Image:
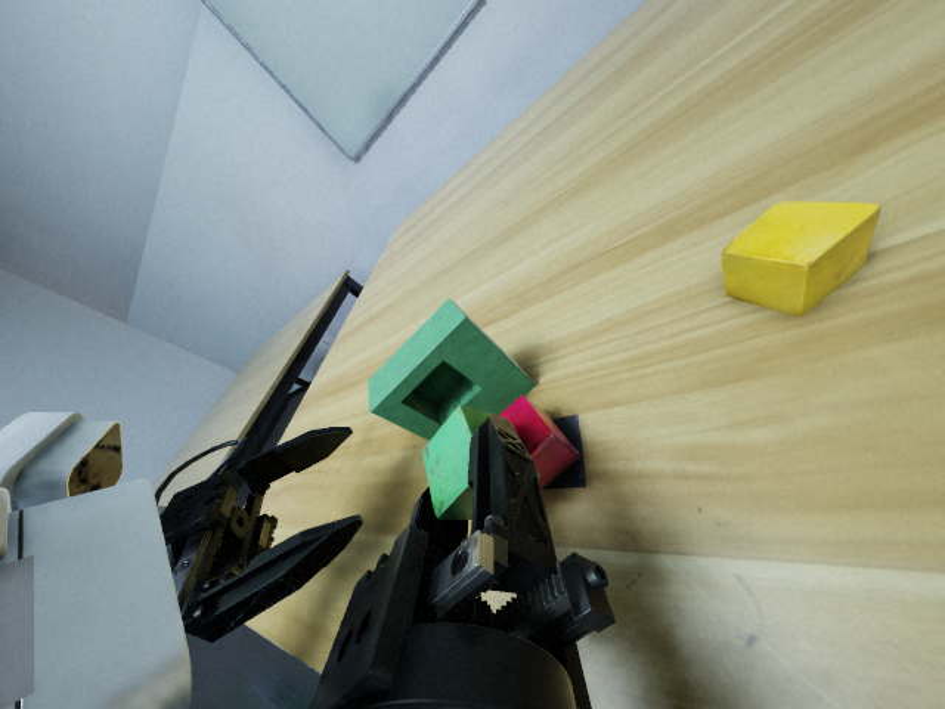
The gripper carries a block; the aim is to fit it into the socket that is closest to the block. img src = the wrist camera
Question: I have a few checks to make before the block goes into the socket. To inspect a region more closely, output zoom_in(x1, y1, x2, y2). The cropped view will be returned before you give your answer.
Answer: zoom_in(350, 270, 540, 460)
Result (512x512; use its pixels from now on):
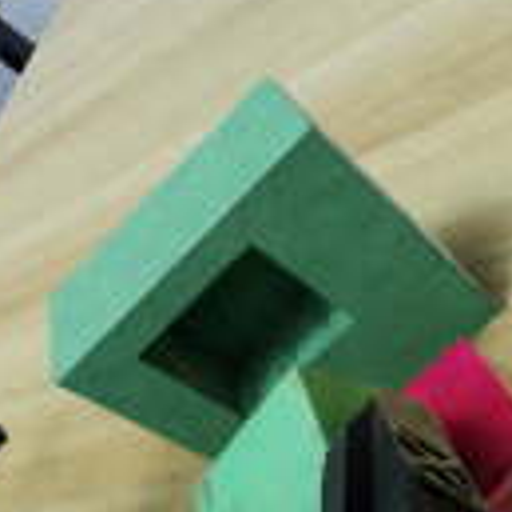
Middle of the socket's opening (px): [249, 337]
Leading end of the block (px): [312, 444]
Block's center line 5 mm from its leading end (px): [319, 462]
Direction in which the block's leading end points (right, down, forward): [-0.32, -0.56, 0.76]
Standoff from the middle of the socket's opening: 48.0 mm
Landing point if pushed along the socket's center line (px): [257, 317]

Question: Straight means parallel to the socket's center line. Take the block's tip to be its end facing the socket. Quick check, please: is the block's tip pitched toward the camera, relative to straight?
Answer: Yes

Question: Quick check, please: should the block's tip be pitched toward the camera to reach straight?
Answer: No

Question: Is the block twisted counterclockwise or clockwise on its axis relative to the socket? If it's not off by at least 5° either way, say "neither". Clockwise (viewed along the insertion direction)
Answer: Counterclockwise

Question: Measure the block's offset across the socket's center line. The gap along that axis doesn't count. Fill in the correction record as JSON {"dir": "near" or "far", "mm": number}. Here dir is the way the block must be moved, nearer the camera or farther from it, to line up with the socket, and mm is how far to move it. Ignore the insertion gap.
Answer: {"dir": "far", "mm": 5.6}

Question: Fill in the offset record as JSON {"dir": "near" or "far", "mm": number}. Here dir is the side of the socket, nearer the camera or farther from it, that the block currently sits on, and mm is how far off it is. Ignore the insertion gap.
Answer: {"dir": "near", "mm": 5.6}
